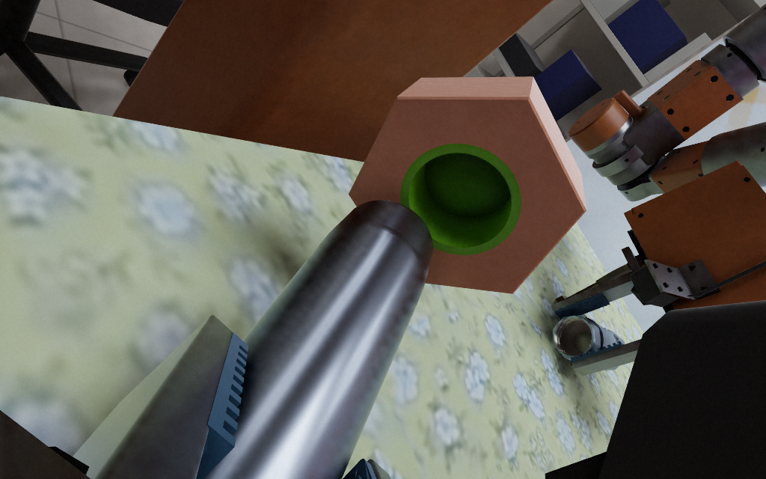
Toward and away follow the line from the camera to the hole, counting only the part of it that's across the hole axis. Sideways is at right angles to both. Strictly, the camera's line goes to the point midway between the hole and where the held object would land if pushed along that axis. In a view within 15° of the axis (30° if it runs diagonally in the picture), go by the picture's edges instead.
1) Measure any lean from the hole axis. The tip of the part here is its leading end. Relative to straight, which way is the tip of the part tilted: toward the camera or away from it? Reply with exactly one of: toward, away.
toward
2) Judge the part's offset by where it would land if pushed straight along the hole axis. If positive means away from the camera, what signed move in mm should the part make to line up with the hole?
-9.0 mm
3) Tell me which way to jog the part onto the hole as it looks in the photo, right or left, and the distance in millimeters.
Right, 14.9 millimeters
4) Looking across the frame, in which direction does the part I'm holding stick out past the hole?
To the left.
